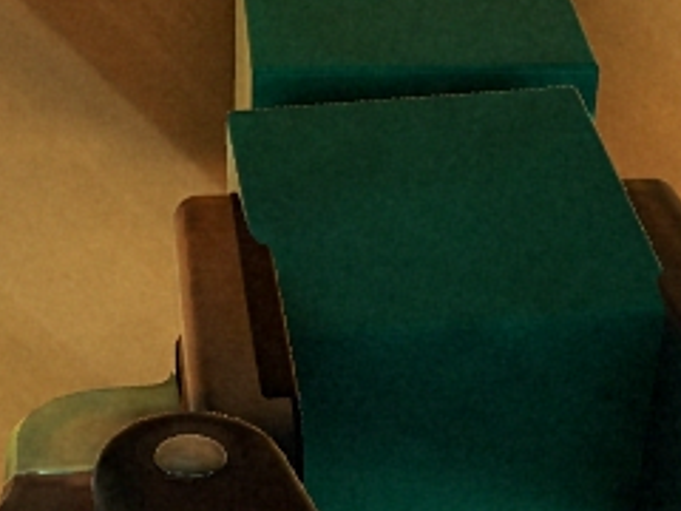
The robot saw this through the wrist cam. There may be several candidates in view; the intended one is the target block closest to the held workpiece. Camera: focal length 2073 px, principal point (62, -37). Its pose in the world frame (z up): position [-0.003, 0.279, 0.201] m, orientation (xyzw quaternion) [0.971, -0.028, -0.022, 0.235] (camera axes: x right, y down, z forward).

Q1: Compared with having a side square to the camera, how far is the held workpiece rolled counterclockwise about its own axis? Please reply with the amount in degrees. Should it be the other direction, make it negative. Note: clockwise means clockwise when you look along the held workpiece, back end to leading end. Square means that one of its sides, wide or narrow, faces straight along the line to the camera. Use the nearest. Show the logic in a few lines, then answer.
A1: Across its leading end, its midline runs from (228, 249) to (566, 224)
Square to the camera, that would run from (234, 282) to (563, 190)
So it's rolled about 15° clockwise
=> -15

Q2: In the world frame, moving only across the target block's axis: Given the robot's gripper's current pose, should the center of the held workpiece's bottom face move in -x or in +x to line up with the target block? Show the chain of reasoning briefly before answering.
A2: Move right ≈ 2.1 mm, along [0.98, 0.18, 0.00]
Move away from the camera ≈ 0.4 mm, along [0.18, -0.98, 0.00]
x: 2.1 × 0.98 + 0.4 × 0.18 = 2.1 mm
=> +x

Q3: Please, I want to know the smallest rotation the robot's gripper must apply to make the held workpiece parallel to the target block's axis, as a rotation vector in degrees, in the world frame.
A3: [-3, -4, 0]

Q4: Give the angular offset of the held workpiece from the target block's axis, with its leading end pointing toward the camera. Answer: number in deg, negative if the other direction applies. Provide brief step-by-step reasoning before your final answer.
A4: Leading end at (397, 236)
20 mm back along its center line: (444, 393)
If it were straight, that would be at (426, 385)
The difference has a component of 12.0 px away from the camera
At about 10.22 px/mm, that's 12.0 / 10.22 = 1.2 mm
Its back end leans asin(1.2 / 20) = 3° that way, so its leading end points toward the camera
=> 3

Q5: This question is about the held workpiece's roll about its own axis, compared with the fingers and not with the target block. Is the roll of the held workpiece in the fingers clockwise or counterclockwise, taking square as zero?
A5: Counterclockwise

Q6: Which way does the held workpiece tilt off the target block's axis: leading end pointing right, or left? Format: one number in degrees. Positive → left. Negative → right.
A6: 3

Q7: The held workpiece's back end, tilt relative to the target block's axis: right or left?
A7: Right

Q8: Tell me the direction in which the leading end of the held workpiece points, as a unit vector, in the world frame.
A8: [-0.07, 0.05, -1.00]

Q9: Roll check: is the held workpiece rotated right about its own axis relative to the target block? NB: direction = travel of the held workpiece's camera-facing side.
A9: No

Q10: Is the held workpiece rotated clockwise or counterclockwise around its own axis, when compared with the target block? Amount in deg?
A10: 2° counterclockwise

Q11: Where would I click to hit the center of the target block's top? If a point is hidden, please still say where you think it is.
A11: (417, 212)

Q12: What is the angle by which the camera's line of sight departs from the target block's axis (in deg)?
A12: 35

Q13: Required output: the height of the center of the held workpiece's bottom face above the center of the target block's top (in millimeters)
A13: 3.6

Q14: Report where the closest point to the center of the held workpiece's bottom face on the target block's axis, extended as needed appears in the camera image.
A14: (422, 236)

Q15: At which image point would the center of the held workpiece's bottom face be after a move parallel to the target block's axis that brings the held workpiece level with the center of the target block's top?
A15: (392, 213)
